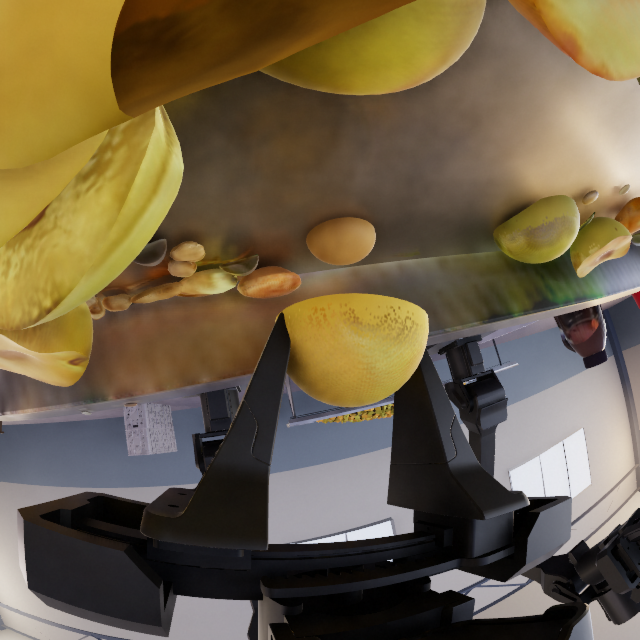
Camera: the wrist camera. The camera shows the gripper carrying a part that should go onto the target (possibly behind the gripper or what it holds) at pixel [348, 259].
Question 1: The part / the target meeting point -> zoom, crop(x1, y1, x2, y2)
crop(250, 210, 530, 490)
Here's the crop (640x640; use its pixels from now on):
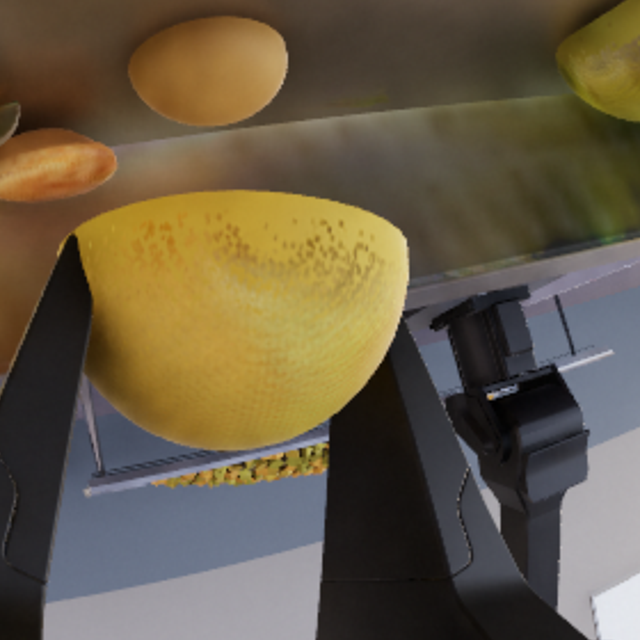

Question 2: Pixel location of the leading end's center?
[234, 268]

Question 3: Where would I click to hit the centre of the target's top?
[224, 113]

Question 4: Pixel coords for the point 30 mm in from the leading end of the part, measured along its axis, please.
[227, 448]

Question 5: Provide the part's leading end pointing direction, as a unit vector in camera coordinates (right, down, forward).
[0.06, -0.93, 0.36]

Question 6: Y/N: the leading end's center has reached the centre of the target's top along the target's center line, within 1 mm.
No

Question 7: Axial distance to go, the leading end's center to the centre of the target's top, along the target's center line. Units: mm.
32 mm

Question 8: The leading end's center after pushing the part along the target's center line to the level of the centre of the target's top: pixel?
[191, 105]

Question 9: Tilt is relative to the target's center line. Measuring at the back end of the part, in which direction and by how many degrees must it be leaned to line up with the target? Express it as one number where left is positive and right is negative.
-14.6°

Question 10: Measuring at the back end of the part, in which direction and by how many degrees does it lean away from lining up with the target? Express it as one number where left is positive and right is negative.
+14.6°

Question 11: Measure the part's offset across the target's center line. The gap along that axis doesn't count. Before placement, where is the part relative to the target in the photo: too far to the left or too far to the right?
It's too far to the left.

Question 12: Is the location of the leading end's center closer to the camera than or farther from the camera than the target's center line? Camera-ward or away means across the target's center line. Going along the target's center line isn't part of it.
Closer

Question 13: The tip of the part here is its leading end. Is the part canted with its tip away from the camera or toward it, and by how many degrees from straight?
Tip away from the camera, 5.5°

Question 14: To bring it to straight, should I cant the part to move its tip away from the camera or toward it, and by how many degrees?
Tip toward the camera, 5.5°
